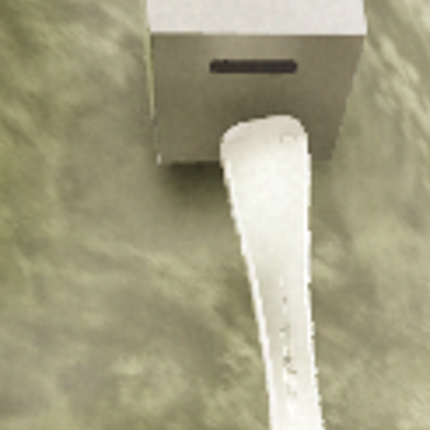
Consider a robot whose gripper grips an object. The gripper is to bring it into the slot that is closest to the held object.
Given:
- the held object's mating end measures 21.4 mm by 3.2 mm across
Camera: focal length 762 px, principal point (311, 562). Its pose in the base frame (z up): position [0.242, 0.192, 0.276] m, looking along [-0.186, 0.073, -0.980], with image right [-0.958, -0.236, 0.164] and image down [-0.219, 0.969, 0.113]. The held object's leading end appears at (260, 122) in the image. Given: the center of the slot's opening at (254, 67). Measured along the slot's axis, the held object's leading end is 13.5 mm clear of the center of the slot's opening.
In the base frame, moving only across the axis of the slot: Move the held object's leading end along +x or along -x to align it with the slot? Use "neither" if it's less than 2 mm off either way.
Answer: neither

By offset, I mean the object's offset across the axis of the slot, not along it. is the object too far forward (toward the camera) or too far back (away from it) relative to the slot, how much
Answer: too far back, 2.6 mm

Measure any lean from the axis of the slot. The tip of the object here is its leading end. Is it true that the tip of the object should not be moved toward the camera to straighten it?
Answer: No

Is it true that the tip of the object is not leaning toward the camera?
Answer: Yes

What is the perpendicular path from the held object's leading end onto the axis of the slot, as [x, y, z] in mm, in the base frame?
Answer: [0.4, -0.6, 2.5]

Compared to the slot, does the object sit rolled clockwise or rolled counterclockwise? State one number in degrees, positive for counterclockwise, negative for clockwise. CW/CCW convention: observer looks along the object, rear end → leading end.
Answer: 13.8

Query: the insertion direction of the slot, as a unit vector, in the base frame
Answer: [0.32, -0.91, -0.28]

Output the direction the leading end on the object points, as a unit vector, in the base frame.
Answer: [0.21, -0.79, -0.58]
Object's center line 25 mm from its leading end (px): (268, 185)
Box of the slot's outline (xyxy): [209, 59, 297, 73]
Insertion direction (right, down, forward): [-0.14, -0.98, 0.15]
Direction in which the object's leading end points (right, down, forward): [-0.11, -0.87, 0.48]
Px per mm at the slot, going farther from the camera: 3.1
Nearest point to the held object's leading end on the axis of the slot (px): (260, 114)
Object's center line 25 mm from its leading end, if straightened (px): (273, 212)
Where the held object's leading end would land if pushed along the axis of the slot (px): (254, 75)
